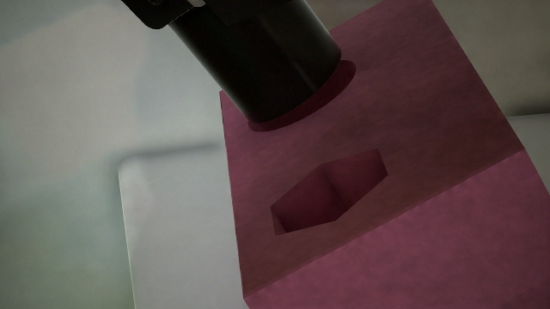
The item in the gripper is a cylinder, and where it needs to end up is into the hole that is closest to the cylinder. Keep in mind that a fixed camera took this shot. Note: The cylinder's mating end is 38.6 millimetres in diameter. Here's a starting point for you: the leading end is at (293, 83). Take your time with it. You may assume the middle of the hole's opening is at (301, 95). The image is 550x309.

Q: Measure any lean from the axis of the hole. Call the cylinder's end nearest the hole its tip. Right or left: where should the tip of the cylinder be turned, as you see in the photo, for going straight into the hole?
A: left

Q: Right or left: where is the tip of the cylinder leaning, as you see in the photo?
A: right

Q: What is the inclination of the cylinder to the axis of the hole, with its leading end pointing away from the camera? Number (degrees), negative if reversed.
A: 1.6

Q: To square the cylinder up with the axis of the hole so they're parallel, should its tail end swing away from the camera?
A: yes

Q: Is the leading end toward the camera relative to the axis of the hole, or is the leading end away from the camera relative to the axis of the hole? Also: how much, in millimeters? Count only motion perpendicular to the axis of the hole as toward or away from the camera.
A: away, 1 mm

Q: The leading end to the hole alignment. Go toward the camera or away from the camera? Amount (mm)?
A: toward, 1 mm

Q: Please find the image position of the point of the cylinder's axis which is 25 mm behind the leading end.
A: (247, 25)

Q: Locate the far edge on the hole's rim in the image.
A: (291, 78)

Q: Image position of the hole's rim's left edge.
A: (248, 126)

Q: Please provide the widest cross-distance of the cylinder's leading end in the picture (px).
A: 117 px

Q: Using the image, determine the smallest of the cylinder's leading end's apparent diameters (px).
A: 40 px

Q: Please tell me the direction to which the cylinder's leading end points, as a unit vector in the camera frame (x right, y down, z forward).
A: [0.59, 0.72, 0.37]

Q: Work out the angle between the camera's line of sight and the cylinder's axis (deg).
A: 69.9°

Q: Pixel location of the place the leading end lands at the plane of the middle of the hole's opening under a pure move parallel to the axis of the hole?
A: (300, 95)

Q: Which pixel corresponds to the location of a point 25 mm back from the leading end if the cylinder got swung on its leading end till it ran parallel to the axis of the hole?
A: (255, 19)
